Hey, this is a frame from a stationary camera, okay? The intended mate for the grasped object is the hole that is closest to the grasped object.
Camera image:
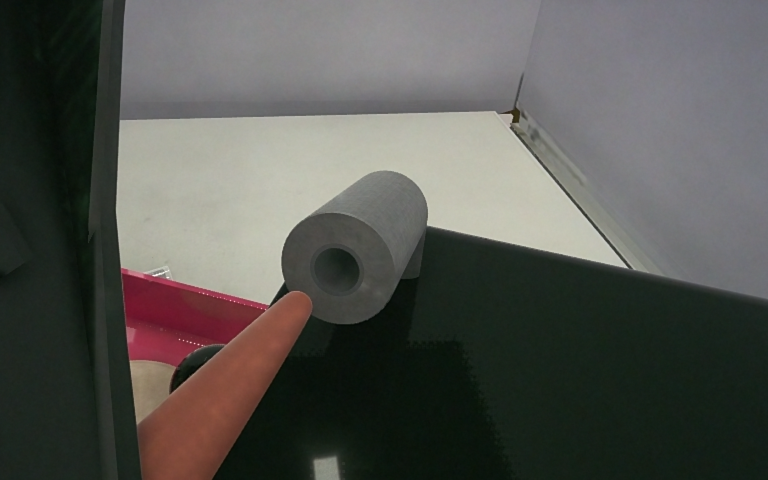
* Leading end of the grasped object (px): (299, 302)
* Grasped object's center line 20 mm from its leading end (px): (258, 352)
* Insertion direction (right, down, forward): [0.21, -0.30, 0.93]
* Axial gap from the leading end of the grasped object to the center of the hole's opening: 20.2 mm
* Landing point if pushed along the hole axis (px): (330, 268)
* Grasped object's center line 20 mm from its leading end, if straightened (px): (256, 351)
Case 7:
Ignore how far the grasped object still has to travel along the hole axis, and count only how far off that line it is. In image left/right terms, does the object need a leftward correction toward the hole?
No
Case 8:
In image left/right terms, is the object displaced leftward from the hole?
Yes
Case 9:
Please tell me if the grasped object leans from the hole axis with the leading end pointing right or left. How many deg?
1.0 degrees left
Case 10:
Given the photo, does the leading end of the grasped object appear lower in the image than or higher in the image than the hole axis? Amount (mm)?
0.4 mm higher
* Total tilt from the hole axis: 1.0 degrees
